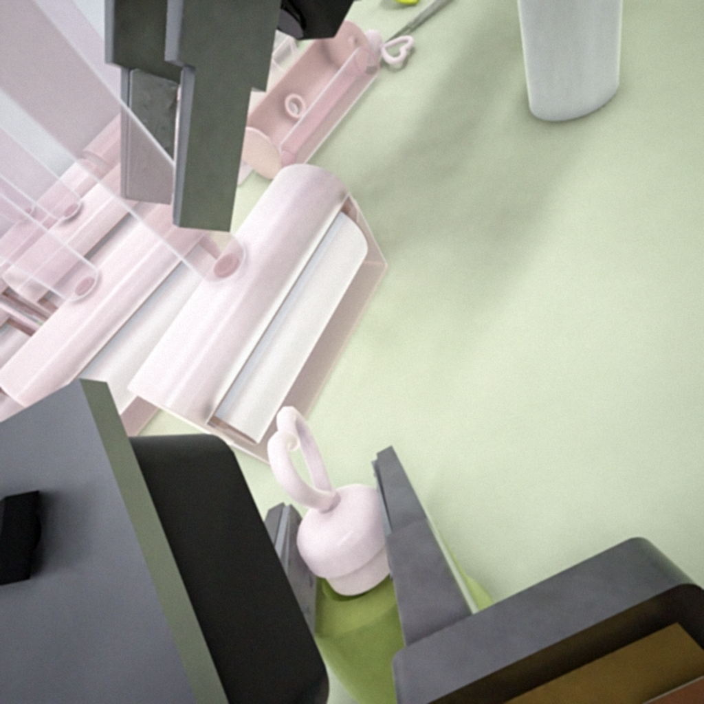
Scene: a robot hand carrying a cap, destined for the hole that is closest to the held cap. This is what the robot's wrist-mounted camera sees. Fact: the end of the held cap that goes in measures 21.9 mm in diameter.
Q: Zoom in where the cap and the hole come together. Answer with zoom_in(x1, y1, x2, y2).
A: zoom_in(170, 344, 530, 704)
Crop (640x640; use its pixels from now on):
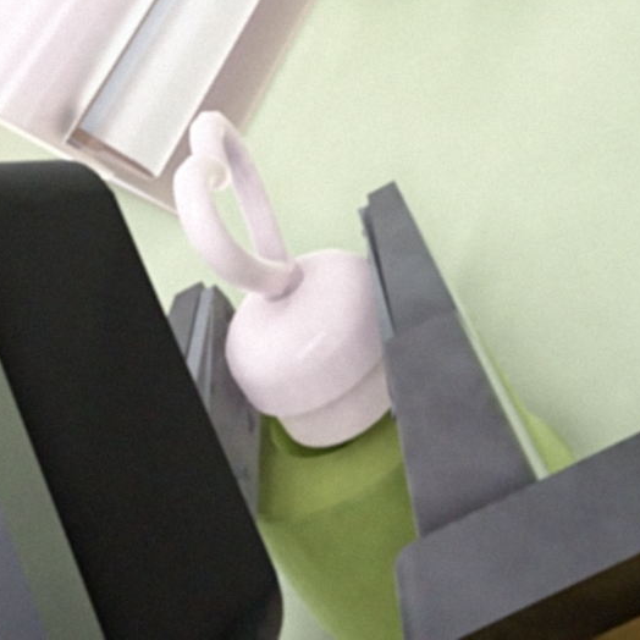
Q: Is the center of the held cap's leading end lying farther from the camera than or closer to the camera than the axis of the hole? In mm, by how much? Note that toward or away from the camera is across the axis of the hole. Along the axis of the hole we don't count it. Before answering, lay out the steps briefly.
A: Leading end at (346, 384), hole at (342, 385)
Gap along the axis ≈ 2.6 mm
Pushed straight in, it lands at (355, 399)
Its miss has a component of 19.8 px closer to the camera
Scale that way ≈ 4.36 px/mm
Offset = 19.8 / 4.36 = 4.5 mm
Final answer: 4.5 mm closer
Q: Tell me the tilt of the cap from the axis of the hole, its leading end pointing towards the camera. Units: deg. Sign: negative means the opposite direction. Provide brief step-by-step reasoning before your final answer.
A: If it were straight, the cap would be seen about 58° from end-on
It's seen about 55° from end-on
Its tail end leans 58 - 55 = 3° closer to the camera, so its leading end points farther from the camera
Final answer: -3
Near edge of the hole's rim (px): (371, 430)
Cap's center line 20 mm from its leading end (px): (271, 265)
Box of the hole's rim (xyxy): [270, 323, 416, 457]
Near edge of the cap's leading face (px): (372, 425)
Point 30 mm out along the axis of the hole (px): (229, 208)
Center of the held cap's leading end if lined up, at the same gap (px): (333, 370)
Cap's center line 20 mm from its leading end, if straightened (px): (268, 263)
